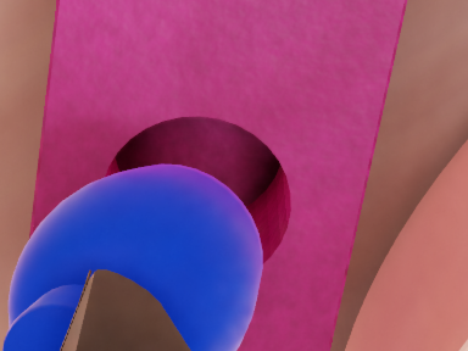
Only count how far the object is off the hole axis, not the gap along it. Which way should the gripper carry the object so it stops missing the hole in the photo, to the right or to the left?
It should carry it to the right.
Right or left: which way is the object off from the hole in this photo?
It's off to the left.
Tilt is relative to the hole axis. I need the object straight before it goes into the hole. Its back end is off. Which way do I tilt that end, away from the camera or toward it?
Away from the camera.
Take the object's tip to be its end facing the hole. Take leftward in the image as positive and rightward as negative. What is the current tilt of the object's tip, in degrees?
-15°
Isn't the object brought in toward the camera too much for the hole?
Yes
